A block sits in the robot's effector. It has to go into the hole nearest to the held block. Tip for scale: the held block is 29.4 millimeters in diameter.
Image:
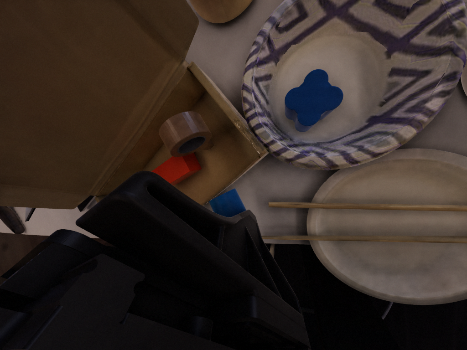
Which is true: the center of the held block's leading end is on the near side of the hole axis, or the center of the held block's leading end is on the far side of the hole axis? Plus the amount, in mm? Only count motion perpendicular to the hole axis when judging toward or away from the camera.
Hard to tell from this view: somewhere between 15 mm to the near side and 2 mm to the near side. I'd look again from closer, or from another side.

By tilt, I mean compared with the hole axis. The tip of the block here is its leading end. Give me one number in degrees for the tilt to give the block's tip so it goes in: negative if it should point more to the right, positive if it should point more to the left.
+4°

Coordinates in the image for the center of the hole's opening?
(192, 145)

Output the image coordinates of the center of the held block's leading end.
(222, 194)

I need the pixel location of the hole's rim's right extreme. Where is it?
(204, 138)

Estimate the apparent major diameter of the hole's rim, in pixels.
29

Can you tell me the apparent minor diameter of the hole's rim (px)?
11

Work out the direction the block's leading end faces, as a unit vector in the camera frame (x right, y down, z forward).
[-0.45, -0.89, 0.10]

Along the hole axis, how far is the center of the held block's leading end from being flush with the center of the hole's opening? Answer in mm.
61 mm

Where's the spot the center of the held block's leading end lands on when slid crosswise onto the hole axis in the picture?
(221, 194)

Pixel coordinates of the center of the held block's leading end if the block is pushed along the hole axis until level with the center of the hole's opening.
(191, 142)
